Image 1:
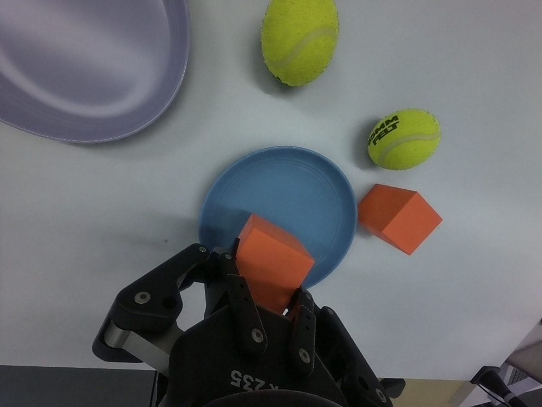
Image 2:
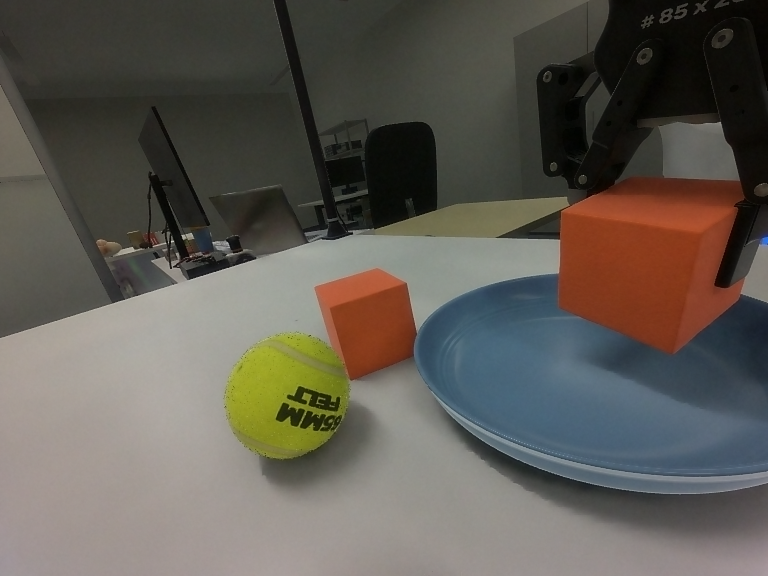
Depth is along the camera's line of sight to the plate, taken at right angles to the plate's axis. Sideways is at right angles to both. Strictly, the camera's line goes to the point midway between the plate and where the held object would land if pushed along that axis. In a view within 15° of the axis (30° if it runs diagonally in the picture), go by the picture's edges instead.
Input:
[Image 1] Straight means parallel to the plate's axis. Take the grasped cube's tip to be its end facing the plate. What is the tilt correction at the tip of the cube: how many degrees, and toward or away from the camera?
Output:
10° toward the camera

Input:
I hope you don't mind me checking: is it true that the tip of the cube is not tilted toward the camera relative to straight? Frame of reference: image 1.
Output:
Yes

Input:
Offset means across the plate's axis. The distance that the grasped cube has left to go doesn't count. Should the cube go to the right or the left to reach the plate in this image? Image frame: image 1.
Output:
The right

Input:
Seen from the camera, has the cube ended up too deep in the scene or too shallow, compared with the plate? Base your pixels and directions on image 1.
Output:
Too deep
